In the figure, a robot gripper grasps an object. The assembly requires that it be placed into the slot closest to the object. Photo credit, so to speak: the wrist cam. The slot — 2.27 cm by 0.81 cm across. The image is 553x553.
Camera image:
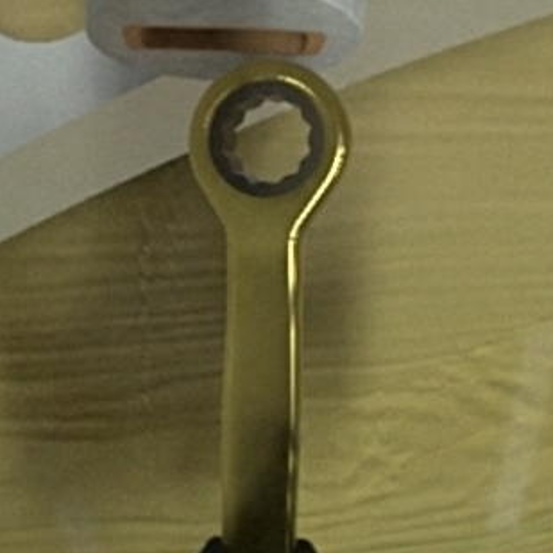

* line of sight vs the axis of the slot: 68°
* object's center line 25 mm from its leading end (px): (266, 244)
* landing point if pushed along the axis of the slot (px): (274, 40)

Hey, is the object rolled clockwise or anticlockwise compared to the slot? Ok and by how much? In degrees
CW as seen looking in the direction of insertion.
17° anticlockwise
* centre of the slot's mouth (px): (223, 39)
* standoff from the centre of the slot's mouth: 3 mm
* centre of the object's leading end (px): (273, 61)
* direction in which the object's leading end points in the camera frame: [0.04, -0.98, -0.20]

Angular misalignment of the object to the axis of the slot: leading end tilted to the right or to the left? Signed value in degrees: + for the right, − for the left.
0
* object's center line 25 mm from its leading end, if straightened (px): (267, 244)

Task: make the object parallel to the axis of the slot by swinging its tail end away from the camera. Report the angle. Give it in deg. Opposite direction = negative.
-9
